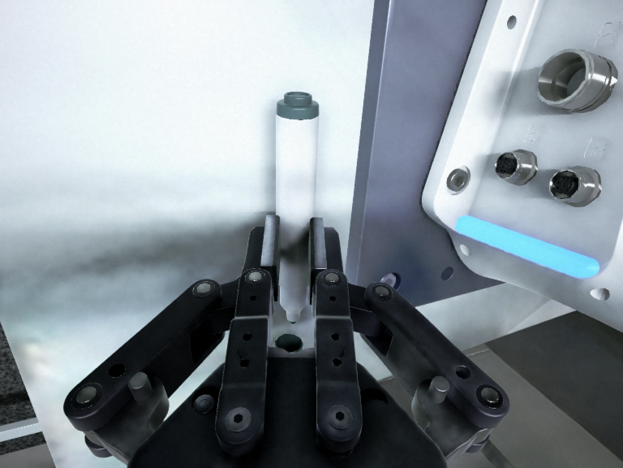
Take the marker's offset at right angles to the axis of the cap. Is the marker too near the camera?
Yes

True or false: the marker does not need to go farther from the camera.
False

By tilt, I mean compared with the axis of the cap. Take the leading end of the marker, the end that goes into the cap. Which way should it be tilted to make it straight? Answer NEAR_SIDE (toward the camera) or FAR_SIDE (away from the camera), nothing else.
NEAR_SIDE

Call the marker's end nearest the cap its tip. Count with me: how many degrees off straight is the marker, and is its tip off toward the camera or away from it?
6 degrees, away from the camera.

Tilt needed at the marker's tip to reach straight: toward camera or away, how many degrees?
Toward, 6°

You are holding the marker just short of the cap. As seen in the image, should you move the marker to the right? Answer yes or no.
No
